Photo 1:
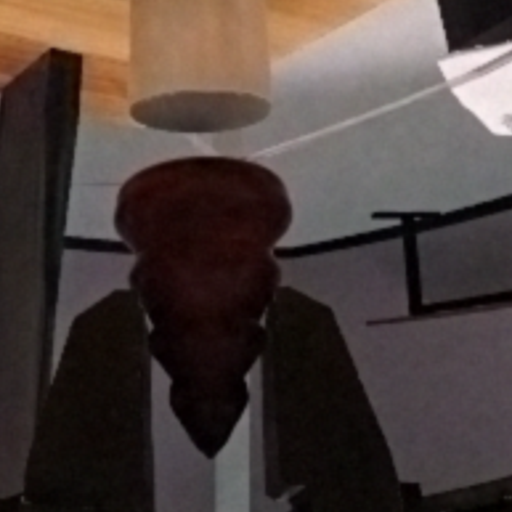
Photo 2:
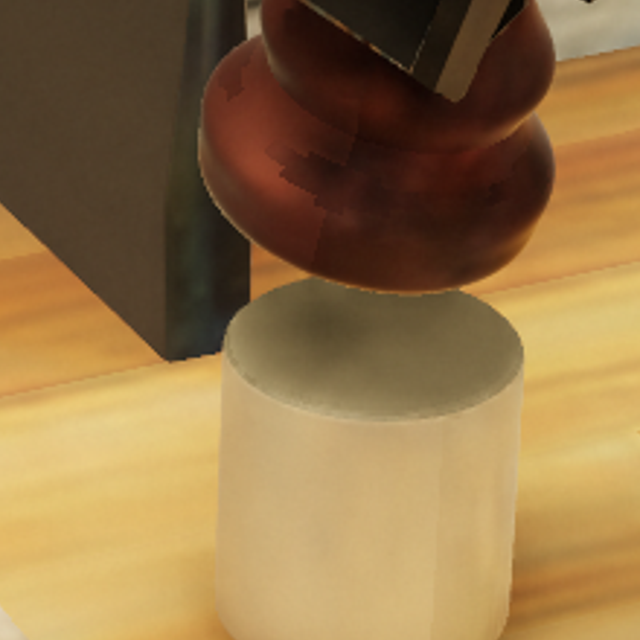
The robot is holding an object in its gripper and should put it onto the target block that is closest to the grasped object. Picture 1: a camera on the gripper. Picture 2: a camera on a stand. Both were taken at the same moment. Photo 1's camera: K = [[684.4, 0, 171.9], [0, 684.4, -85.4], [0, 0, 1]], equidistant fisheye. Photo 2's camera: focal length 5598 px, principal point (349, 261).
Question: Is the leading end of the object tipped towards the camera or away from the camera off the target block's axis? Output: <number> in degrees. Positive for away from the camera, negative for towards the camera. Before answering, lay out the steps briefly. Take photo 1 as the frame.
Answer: If it were straight, the object would be seen about 79° from end-on
It's seen about 66° from end-on
Its rear end leans 79 - 66 = 13° towards the camera, so its leading end points away from the camera
=> 13

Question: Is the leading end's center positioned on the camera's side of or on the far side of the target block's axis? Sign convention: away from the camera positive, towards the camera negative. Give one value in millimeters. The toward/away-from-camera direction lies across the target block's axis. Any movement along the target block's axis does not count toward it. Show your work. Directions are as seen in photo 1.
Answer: Photo 1: leading end at (201, 184), target block at (200, 115)
Photo 2: leading end at (359, 207), target block at (374, 340)
Let g be the gap along the axis, d the offset away from photo 1's camera, and s the offset to the right in photo 1
s ≈ -0.1 mm
In photo 1 it looks 13.6 mm out along the axis: 0.96 g + 0.29 d = 13.6
In photo 2 it looks -2.0 mm across the axis (right is positive): -0.88 d - 0.47 s = -2.0
Solving: g = 13.5 mm, d = 2.3 mm
=> 2.3

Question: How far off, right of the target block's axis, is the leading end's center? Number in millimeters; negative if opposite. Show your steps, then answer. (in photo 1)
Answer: Leading end at (201, 184), target block at (200, 115)
Gap along the axis ≈ 13.5 mm
Pushed straight on, it lands at (200, 118)
Its miss has a component of 0.5 px left
Scale that way ≈ 5.07 px/mm
Offset = 0.5 / 5.07 = 0.1 mm
=> -0.1
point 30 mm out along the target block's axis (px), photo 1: (204, 267)
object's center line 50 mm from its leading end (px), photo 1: (210, 444)
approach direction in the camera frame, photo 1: [-0.01, -0.83, 0.56]
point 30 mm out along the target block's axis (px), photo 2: (388, 55)
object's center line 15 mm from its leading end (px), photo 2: (396, 77)
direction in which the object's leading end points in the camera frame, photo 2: [-0.23, 0.79, 0.57]
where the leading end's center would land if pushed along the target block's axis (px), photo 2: (353, 333)

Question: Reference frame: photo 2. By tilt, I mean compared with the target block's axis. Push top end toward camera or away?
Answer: away
